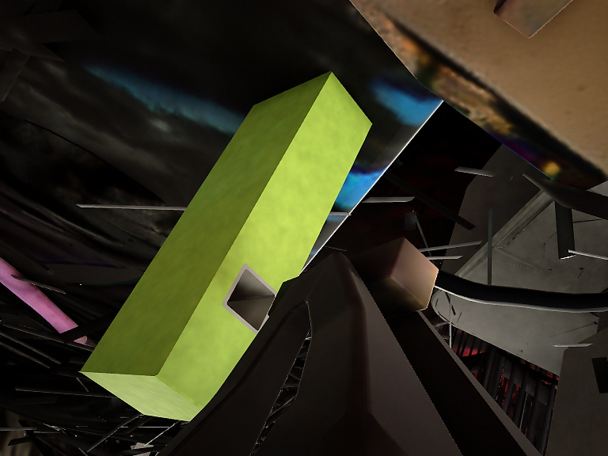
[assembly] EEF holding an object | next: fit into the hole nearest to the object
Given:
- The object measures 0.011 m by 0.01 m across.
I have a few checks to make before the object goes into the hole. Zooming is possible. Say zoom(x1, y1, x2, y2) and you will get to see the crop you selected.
zoom(180, 150, 470, 440)
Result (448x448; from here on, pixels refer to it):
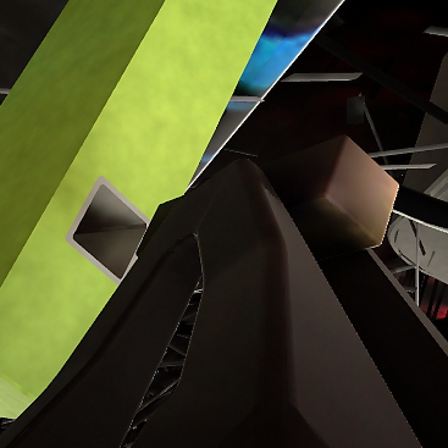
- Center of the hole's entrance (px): (111, 231)
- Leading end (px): (171, 248)
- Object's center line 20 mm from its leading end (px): (256, 222)
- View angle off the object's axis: 38°
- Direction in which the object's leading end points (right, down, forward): [-0.61, 0.29, 0.74]
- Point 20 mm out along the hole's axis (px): (195, 223)
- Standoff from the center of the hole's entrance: 13.9 mm
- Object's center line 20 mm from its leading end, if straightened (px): (268, 242)
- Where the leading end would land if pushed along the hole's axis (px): (114, 252)

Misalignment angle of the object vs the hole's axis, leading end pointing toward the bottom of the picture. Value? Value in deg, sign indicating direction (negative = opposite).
8

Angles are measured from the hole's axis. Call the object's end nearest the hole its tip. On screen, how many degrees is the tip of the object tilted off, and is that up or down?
8°, down

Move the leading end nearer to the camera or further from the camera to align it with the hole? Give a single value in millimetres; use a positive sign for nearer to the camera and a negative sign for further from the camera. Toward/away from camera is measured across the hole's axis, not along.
0.3

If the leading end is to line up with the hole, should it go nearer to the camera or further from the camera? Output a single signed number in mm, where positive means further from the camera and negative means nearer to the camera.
-0.3

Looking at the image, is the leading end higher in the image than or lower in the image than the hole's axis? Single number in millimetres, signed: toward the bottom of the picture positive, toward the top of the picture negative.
3.5

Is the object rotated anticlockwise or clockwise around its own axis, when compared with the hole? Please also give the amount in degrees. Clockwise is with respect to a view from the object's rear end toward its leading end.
1° clockwise

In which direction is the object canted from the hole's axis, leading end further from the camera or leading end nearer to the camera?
Further

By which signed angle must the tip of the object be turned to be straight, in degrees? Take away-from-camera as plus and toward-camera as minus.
-5°
